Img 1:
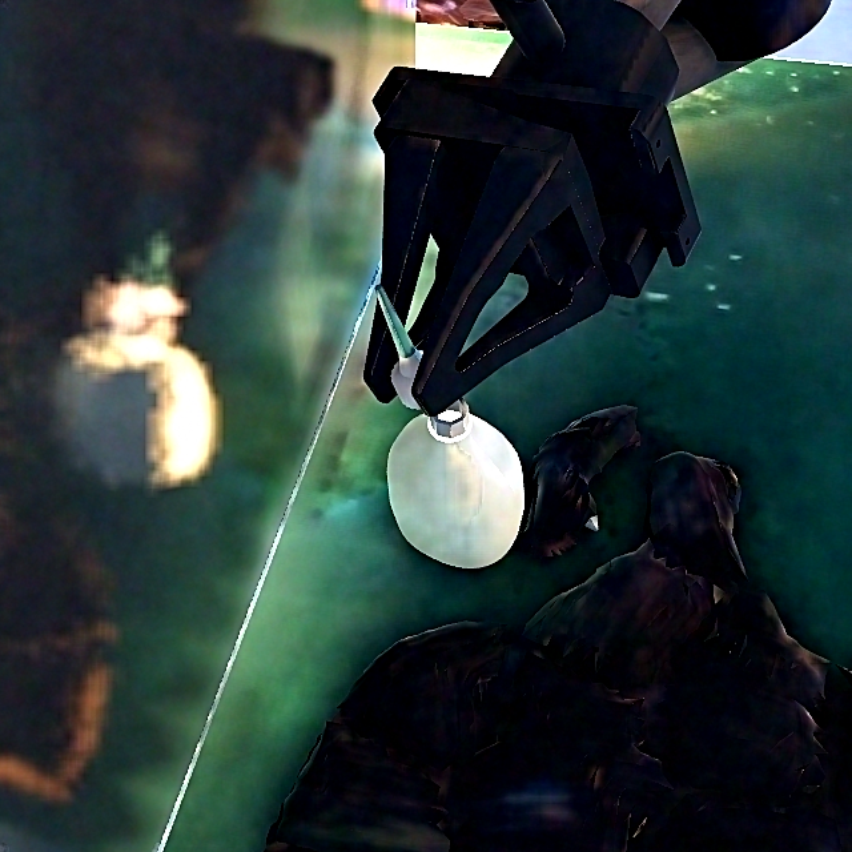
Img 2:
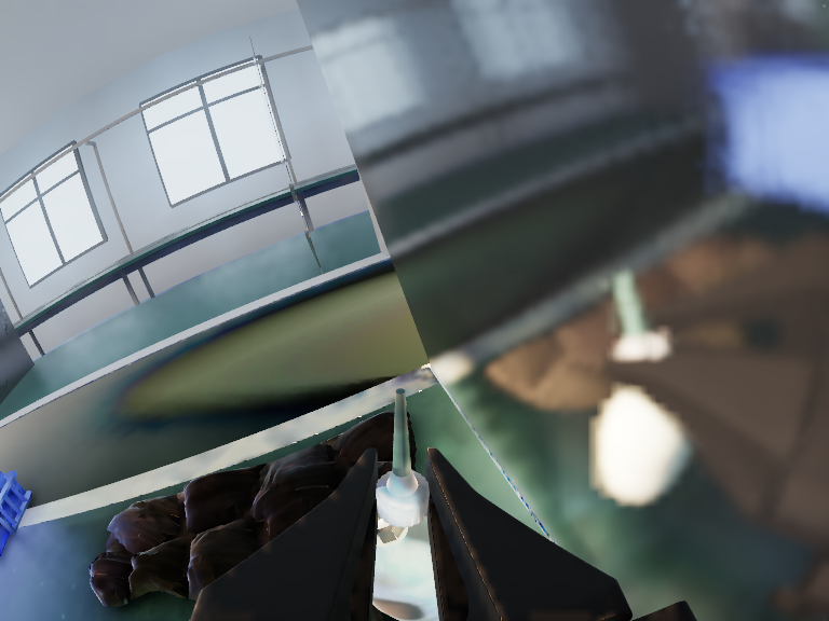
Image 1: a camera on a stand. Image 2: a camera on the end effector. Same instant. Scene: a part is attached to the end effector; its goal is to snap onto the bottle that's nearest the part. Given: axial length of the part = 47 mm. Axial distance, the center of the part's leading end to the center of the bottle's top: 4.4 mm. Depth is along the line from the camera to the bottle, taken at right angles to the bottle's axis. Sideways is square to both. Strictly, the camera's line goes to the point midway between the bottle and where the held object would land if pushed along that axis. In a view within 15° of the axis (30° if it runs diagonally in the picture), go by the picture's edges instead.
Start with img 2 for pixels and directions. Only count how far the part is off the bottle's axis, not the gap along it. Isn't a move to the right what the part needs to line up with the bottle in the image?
No
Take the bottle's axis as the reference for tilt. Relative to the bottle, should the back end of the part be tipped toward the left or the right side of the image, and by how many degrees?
Toward the left side, 13 degrees
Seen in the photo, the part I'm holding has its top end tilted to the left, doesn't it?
No
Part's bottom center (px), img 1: (424, 390)
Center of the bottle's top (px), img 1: (448, 409)
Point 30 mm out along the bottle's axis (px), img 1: (444, 352)
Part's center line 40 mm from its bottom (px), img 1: (385, 303)
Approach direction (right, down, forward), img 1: [0.06, 0.54, 0.84]
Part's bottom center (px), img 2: (402, 506)
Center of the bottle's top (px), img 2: (380, 517)
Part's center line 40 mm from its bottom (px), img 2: (400, 412)
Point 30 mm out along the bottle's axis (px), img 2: (346, 461)
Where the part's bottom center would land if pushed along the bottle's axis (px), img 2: (406, 513)
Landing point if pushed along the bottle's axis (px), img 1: (425, 397)
